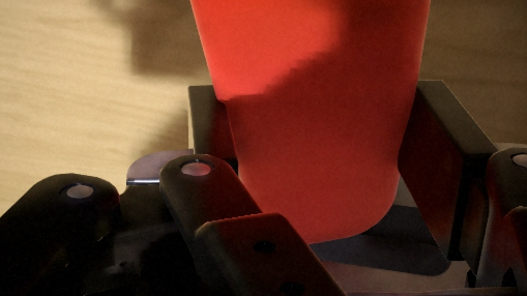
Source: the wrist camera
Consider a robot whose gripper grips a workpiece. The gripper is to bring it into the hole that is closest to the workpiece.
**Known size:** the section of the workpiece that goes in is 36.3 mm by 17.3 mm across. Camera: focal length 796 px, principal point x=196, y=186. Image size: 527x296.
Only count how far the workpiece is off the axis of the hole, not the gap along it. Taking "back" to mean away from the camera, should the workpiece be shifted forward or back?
forward

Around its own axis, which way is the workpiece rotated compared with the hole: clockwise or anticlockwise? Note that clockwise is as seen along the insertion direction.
anticlockwise

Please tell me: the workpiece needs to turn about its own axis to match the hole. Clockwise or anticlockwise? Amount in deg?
20.6 degrees clockwise

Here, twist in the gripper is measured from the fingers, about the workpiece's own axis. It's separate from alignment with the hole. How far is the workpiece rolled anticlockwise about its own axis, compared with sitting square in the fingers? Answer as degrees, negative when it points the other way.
4.8

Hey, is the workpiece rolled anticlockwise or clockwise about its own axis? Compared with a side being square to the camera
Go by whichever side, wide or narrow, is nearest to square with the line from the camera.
anticlockwise

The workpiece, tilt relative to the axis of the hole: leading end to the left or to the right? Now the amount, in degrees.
1.1 degrees right

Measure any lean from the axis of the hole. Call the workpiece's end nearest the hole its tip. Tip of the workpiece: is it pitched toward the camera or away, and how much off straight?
Away, 3.2°
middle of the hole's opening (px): x=376, y=234
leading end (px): x=322, y=219
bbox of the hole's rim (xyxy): [295, 193, 456, 279]
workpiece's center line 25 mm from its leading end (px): x=319, y=168
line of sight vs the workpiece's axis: 29.4 degrees
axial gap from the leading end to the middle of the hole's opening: 1.4 mm
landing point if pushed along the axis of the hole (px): x=322, y=222
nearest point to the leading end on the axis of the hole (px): x=376, y=231
